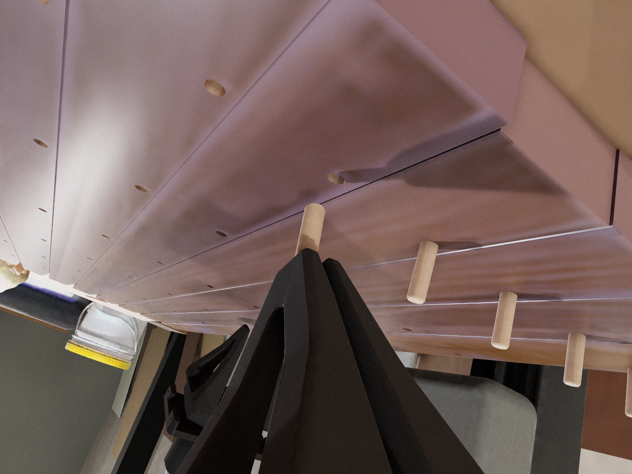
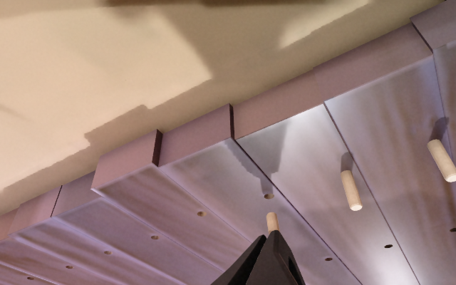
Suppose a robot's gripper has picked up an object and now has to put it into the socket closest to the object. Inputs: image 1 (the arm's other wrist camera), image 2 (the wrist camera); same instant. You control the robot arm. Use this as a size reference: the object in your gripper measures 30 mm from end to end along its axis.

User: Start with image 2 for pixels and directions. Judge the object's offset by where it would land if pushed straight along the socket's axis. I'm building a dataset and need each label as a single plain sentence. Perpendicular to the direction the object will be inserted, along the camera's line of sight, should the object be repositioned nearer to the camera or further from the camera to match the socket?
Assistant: It should be repositioned nearer to the camera.
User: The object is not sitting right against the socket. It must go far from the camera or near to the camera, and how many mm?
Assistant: Near to the camera, by 4 mm.
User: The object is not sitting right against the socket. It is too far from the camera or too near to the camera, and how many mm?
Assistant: Too far from the camera, by 4 mm.
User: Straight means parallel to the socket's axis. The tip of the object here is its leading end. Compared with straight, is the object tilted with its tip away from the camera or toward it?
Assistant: It's tilted with its tip away from the camera.
